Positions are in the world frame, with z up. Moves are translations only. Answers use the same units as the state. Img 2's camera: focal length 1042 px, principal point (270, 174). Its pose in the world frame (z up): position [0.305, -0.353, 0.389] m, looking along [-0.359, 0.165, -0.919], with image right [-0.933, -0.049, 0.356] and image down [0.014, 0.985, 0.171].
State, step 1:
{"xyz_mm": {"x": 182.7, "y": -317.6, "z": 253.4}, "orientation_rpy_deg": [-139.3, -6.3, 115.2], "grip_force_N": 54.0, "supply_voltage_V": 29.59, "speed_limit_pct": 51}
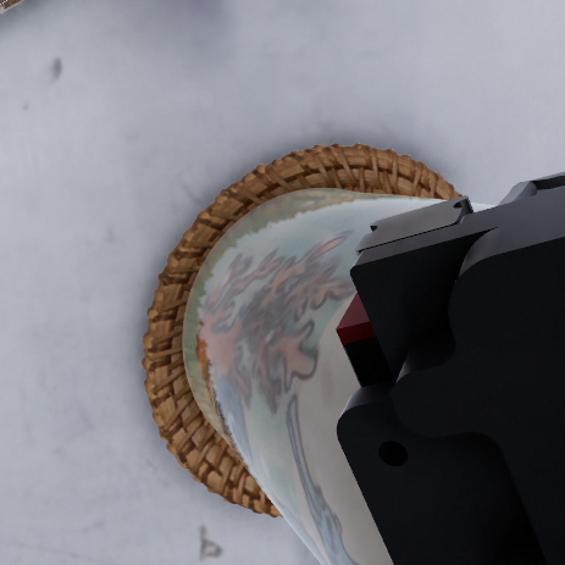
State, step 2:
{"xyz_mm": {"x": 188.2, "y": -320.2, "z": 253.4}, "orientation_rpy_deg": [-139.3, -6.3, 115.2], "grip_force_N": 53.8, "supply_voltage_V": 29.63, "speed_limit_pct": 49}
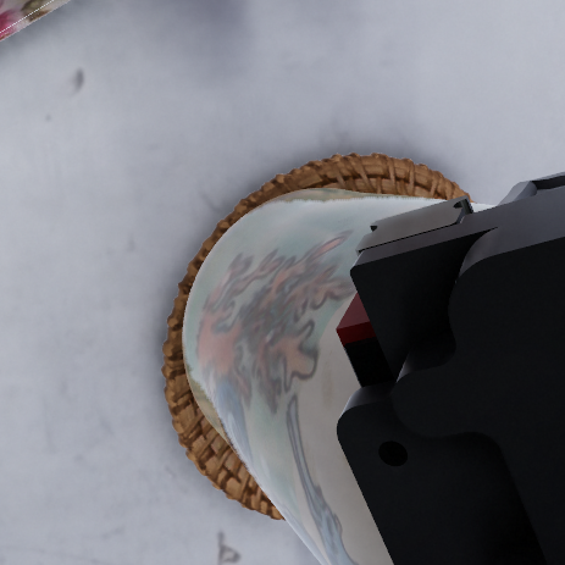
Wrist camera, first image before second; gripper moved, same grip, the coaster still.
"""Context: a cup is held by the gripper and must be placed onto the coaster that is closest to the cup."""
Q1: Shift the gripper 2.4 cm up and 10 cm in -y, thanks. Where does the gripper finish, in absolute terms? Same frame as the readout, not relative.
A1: {"x": 188.2, "y": -420.2, "z": 277.4}
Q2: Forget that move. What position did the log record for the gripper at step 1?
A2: {"x": 182.7, "y": -317.6, "z": 253.4}
